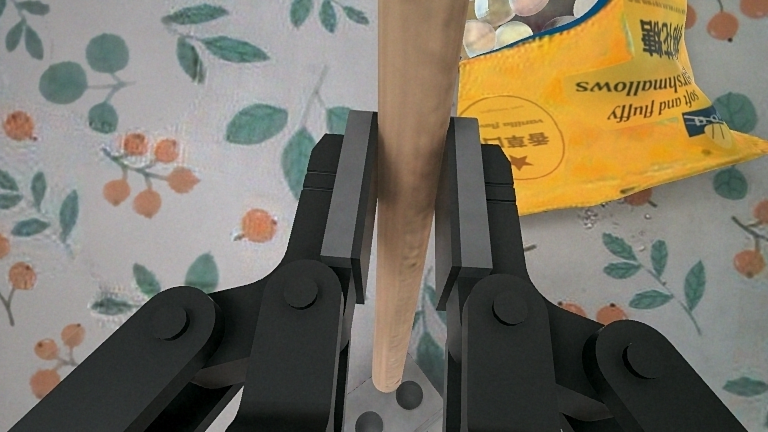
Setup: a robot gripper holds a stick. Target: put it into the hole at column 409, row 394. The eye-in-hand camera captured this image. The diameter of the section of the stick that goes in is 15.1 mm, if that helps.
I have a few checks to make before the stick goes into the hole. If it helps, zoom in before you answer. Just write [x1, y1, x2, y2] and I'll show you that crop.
[340, 320, 450, 430]
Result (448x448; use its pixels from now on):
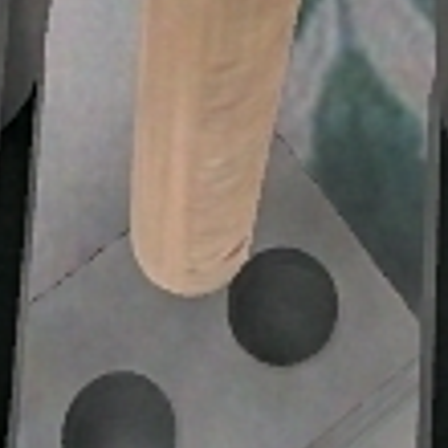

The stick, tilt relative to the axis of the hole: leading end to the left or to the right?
left

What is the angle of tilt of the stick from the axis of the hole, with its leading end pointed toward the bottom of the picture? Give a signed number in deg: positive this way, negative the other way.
4

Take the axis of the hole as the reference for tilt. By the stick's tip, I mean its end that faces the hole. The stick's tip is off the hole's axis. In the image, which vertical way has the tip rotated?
Down

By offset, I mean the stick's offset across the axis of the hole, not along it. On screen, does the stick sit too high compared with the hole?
Yes

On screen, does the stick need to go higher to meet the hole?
No

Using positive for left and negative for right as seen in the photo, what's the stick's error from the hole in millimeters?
+10.1 mm

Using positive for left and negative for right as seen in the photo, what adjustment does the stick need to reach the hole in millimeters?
-10.1 mm

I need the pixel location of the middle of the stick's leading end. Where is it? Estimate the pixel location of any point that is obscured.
[191, 235]

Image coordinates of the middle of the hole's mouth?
[282, 305]

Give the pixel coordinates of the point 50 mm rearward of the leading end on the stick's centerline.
[206, 66]

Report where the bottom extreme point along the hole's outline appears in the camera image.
[284, 367]
